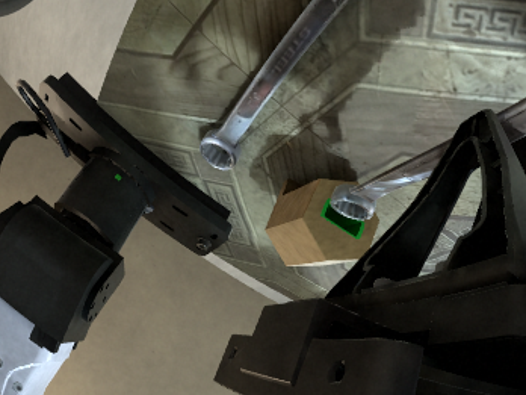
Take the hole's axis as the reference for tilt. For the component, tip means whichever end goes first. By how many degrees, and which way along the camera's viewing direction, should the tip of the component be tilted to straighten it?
3° toward the camera
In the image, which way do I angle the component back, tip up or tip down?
Tip up
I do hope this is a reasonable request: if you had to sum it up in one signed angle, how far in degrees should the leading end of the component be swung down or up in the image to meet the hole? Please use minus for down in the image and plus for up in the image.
+2°
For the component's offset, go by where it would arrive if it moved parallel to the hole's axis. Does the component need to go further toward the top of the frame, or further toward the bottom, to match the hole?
Further toward the bottom
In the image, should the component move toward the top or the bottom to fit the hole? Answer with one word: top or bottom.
bottom
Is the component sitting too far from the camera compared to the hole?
No
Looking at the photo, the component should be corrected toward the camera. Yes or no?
No
